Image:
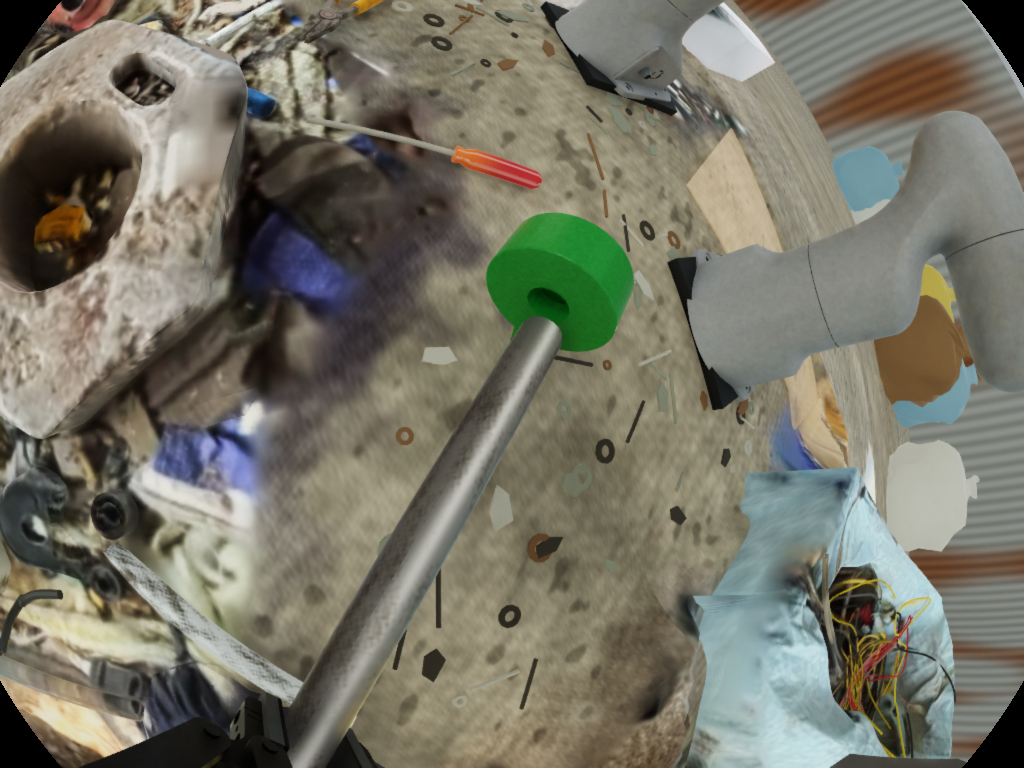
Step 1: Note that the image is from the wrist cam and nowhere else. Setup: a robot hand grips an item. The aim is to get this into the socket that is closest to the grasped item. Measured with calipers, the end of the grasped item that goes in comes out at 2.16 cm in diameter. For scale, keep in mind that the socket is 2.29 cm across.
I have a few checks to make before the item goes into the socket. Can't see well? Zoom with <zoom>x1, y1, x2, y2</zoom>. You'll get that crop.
<zoom>430, 280, 650, 500</zoom>
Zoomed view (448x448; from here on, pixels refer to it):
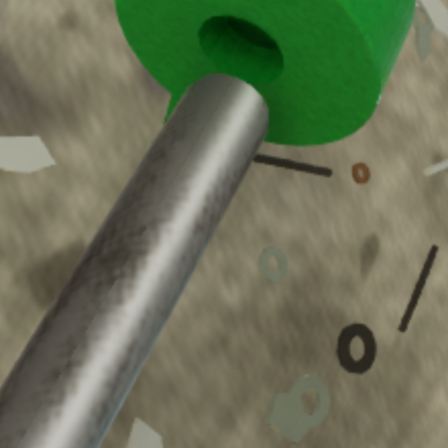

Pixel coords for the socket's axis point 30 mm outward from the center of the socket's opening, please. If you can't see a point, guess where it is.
(186, 140)

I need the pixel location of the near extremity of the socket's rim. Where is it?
(255, 24)

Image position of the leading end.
(230, 104)

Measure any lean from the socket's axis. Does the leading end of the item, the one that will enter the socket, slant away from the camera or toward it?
away

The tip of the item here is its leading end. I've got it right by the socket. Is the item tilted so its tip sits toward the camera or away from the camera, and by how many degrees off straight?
Tip away from the camera, 6°

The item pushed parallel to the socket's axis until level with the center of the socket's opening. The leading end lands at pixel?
(253, 65)

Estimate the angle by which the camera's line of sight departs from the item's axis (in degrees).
51°

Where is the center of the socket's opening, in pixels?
(240, 50)

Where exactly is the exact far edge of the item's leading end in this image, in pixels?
(216, 127)

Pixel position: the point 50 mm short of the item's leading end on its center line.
(136, 267)

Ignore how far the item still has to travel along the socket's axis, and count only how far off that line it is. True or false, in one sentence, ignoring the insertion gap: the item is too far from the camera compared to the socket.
True, it is too far from the camera.

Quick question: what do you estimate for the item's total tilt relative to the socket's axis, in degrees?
6°
